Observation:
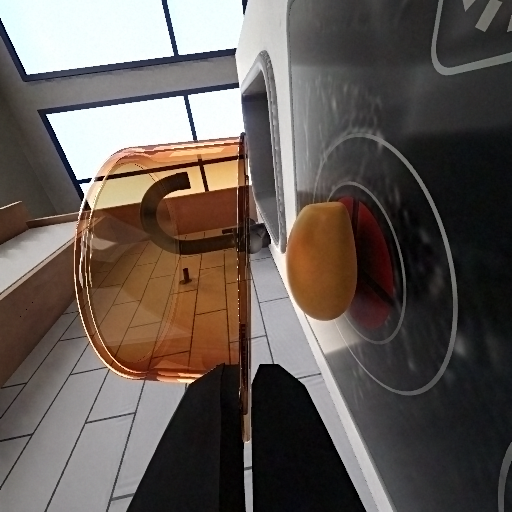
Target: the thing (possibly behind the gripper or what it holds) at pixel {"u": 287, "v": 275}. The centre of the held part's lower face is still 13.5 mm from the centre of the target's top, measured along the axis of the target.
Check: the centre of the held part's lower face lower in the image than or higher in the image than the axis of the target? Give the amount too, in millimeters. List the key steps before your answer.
Leading end at [249, 260], target at [287, 275]
Gap along the axis ≈ 13.5 mm
Pushed straight on, it lands at [284, 253]
Its miss has a component of 22.2 px toward the top of the picture
Scale that way ≈ 2.64 px/mm
Offset = 22.2 / 2.64 = 8.4 mm
=> higher, 8.4 mm
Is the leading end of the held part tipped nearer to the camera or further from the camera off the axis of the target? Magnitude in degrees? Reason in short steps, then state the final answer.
If it were straight, the held part would be seen about 88° from end-on
It's seen about 91° from end-on
Its rear end leans 91 - 88 = 3° further from the camera, so its leading end points nearer to the camera
=> nearer, 3°
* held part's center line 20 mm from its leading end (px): [195, 261]
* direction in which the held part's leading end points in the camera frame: [1.00, -0.02, 0.01]
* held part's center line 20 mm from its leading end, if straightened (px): [195, 269]
